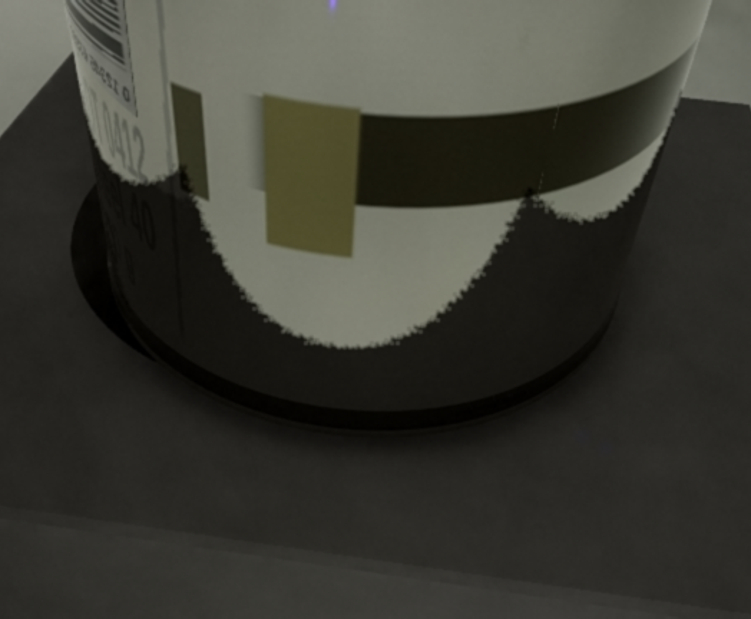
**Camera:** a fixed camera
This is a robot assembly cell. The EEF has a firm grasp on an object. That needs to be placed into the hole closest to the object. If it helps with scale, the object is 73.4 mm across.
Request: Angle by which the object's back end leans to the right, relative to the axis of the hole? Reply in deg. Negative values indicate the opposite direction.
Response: 1
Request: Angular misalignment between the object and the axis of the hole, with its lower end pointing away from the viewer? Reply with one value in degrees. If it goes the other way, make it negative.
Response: 1
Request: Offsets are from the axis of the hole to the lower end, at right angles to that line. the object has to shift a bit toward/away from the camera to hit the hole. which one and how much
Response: away, 7 mm
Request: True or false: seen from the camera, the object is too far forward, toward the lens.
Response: True
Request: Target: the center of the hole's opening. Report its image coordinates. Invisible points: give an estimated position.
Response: x=321, y=222
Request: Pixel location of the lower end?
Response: x=366, y=243
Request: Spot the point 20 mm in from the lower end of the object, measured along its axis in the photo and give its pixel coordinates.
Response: x=374, y=124
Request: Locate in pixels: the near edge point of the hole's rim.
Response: x=308, y=401
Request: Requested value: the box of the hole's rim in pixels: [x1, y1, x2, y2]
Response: [71, 102, 562, 399]
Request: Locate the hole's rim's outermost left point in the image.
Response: x=77, y=212
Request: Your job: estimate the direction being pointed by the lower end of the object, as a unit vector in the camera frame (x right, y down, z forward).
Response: [-0.06, 0.74, 0.67]
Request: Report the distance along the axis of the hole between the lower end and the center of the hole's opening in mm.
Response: 2 mm
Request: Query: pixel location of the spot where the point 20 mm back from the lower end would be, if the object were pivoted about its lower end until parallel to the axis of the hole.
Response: x=373, y=123
